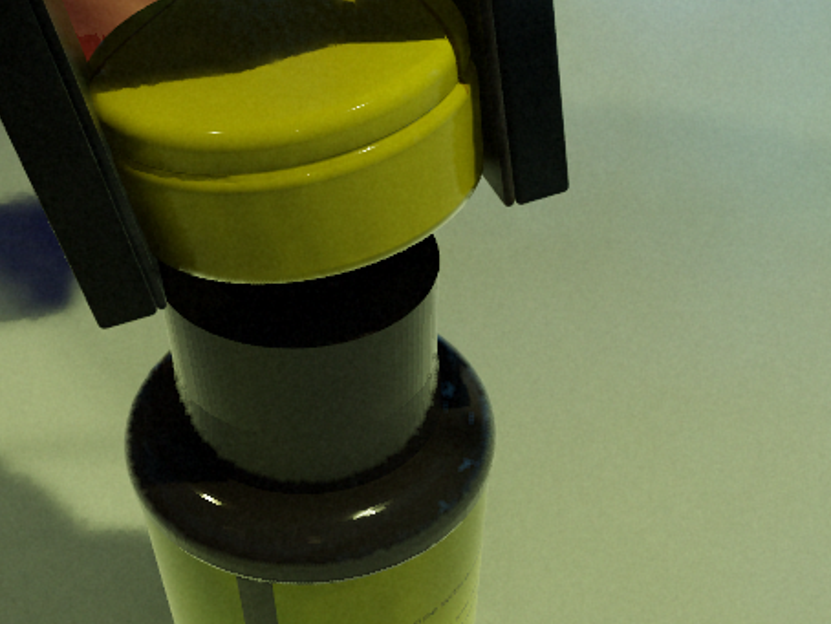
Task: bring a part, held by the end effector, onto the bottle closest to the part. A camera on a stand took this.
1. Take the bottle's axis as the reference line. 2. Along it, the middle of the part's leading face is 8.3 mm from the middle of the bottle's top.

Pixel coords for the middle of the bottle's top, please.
(298, 254)
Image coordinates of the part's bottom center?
(306, 175)
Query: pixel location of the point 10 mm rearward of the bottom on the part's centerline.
(286, 90)
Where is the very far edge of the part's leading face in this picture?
(299, 92)
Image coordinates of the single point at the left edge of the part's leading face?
(130, 207)
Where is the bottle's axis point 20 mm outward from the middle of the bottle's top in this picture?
(282, 91)
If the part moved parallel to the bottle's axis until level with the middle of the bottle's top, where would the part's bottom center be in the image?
(312, 237)
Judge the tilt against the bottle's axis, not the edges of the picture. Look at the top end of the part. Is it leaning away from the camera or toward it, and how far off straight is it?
Away from the camera, 3 degrees
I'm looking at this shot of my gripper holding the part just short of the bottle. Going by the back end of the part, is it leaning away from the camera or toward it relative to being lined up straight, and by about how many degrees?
Away from the camera, 3°
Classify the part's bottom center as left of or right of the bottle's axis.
right
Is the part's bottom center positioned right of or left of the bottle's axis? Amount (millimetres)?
1.8 mm right
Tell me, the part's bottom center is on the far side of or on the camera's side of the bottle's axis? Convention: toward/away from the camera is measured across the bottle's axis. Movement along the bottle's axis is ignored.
far side
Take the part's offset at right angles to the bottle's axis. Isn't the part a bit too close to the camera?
No
